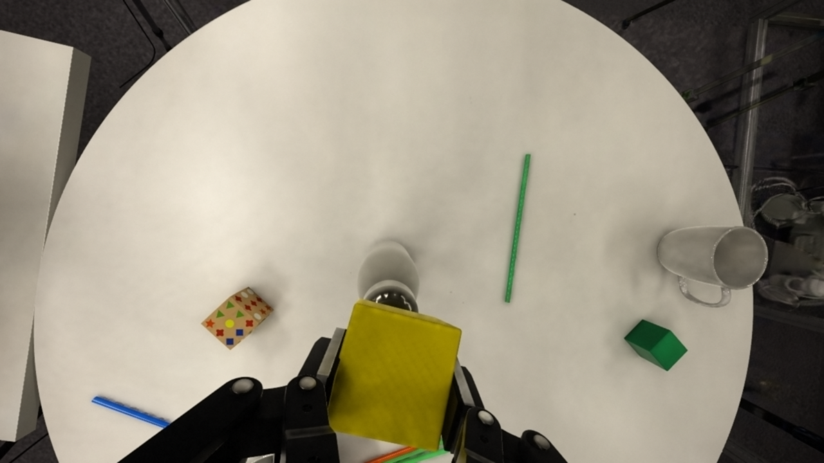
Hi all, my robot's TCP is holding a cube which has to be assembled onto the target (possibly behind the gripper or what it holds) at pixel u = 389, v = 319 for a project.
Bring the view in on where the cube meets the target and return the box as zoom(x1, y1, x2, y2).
zoom(270, 223, 510, 463)
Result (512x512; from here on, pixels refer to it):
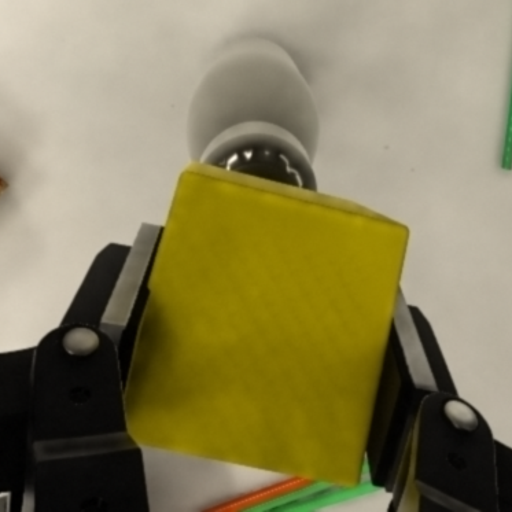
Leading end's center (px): x=251, y=269
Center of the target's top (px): x=255, y=205
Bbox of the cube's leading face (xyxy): [136, 159, 355, 384]
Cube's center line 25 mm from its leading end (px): x=258, y=292
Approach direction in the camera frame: [-0.09, -0.05, 0.99]
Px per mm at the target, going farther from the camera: 3.0
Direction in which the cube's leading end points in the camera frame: [-0.15, 0.20, 0.97]
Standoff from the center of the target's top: 30 mm
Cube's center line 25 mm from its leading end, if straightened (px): x=252, y=320
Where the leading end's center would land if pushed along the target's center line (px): x=250, y=226

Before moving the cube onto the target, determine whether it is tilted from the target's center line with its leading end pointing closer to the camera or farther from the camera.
Farther

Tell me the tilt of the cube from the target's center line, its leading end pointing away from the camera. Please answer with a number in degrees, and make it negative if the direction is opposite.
14

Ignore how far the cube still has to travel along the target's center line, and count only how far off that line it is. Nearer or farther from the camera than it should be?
farther

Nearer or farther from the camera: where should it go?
nearer

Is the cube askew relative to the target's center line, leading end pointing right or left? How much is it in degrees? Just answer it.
4° left
